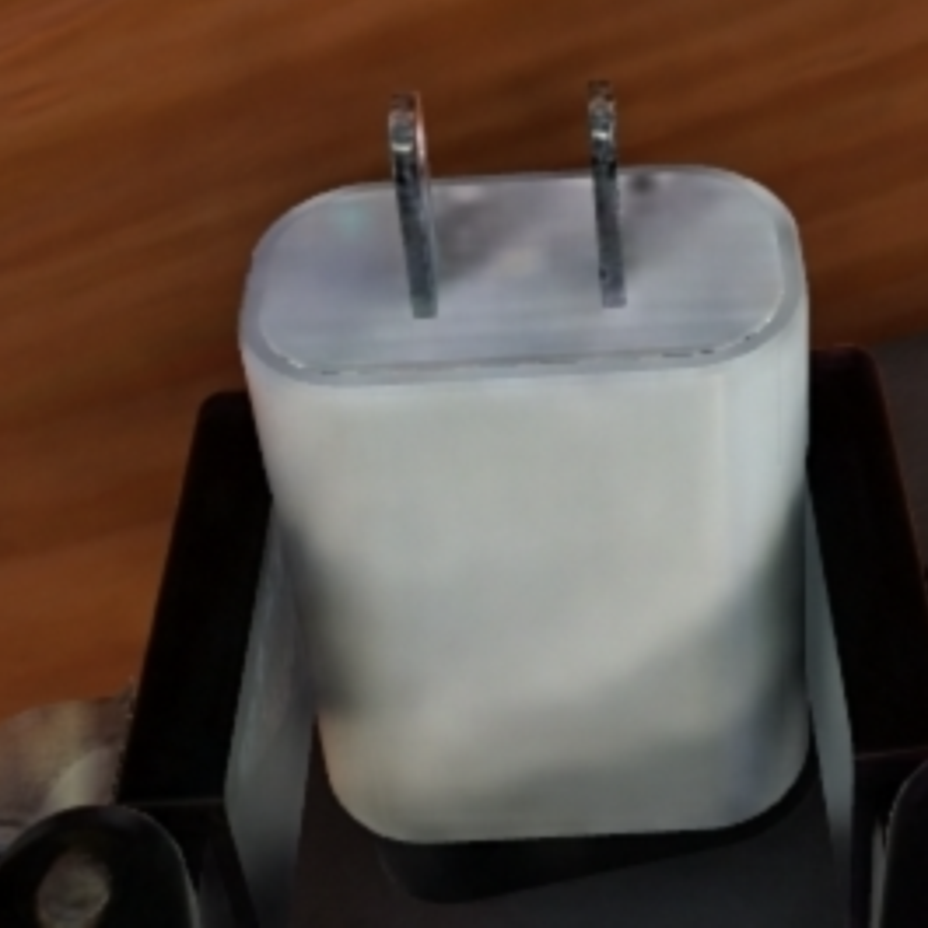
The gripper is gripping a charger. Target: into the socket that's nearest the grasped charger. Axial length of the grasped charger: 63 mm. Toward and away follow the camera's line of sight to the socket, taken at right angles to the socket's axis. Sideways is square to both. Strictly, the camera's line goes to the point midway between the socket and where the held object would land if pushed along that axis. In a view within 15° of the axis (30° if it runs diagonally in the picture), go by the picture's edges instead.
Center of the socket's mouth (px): [595, 748]
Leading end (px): [567, 719]
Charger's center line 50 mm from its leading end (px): [517, 236]
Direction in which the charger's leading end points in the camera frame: [0.07, 0.83, 0.55]
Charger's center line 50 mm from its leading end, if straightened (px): [330, 268]
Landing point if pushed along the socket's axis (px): [597, 775]
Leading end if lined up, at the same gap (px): [565, 691]

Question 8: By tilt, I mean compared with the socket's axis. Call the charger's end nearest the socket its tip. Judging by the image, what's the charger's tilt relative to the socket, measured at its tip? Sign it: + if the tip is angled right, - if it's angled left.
-14°

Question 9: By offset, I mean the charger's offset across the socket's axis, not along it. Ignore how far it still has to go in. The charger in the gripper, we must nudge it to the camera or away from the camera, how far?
Away from the camera, 2.7 mm.

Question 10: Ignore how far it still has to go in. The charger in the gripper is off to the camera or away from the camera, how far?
To the camera, 2.7 mm.
